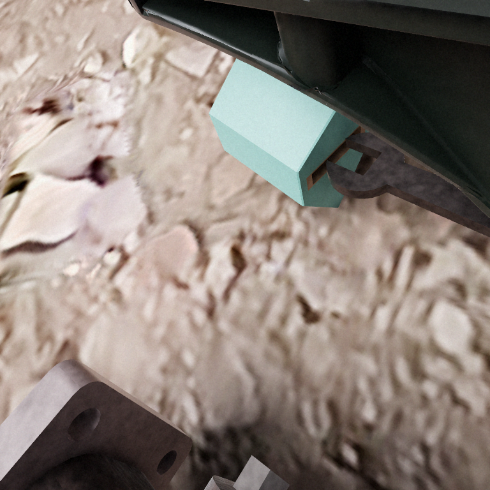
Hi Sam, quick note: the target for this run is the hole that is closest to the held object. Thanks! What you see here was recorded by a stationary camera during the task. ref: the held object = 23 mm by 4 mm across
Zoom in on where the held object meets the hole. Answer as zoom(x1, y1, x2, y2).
zoom(220, 40, 490, 310)
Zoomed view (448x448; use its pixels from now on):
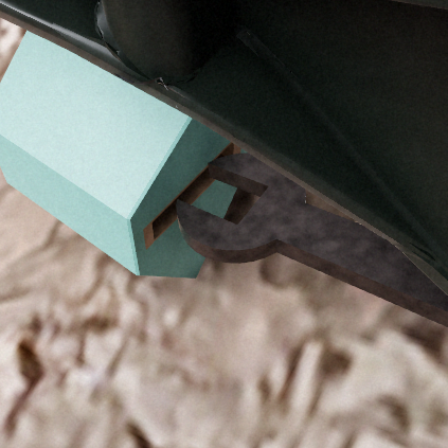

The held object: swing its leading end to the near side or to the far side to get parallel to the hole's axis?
near side

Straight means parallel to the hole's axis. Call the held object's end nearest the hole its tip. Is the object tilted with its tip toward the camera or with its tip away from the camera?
It's tilted 3° with its tip away from the camera.

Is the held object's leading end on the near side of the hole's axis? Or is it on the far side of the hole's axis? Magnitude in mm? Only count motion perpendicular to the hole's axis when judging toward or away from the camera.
near side, 7.2 mm

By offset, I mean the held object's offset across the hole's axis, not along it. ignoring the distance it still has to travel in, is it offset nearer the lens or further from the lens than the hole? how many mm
nearer the lens, 7.2 mm

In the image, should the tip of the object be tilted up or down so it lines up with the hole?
up

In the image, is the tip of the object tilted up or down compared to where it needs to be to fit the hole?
down
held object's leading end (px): [193, 187]
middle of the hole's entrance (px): [193, 190]
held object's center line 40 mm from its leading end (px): [397, 271]
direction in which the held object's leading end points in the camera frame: [-0.71, -0.47, 0.53]
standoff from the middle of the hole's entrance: 2.8 mm
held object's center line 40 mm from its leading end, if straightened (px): [380, 300]
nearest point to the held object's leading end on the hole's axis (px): [204, 197]
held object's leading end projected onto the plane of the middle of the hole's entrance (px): [182, 181]
